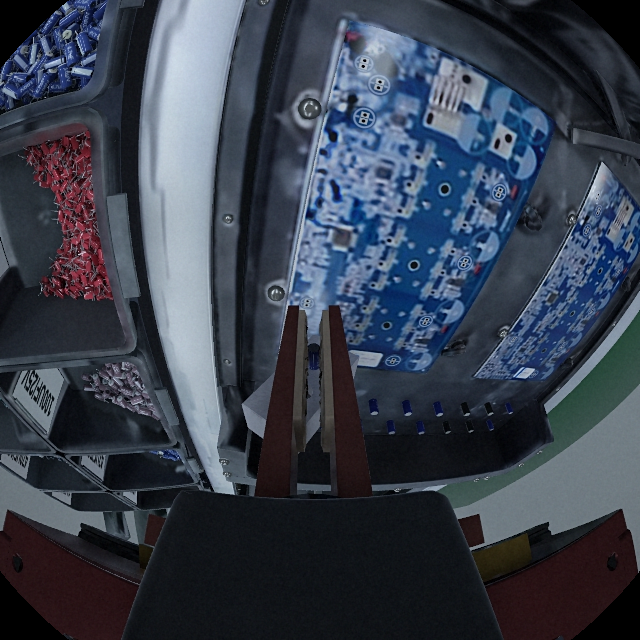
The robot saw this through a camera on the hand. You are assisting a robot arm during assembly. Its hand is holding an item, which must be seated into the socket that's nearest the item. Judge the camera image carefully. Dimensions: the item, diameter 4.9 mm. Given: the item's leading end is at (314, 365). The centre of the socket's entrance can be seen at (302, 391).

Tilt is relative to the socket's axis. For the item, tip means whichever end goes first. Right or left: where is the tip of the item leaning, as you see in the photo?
right
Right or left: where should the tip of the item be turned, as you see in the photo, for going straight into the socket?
left
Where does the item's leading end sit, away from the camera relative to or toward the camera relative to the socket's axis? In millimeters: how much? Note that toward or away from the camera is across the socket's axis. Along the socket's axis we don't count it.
1.8 mm toward
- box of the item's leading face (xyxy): [307, 360, 320, 371]
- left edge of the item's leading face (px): (307, 365)
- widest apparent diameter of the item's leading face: 13 px
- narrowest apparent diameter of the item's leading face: 11 px
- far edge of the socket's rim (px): (303, 383)
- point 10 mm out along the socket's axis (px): (303, 377)
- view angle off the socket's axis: 35 degrees
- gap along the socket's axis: 20.1 mm
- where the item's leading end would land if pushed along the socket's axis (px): (311, 395)
